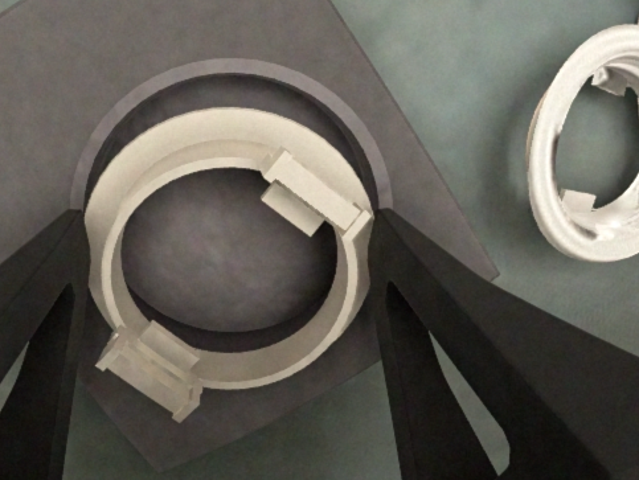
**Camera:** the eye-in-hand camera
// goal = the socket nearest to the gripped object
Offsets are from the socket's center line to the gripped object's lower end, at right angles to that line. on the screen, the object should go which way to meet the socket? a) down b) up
b

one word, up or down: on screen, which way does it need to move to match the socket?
up
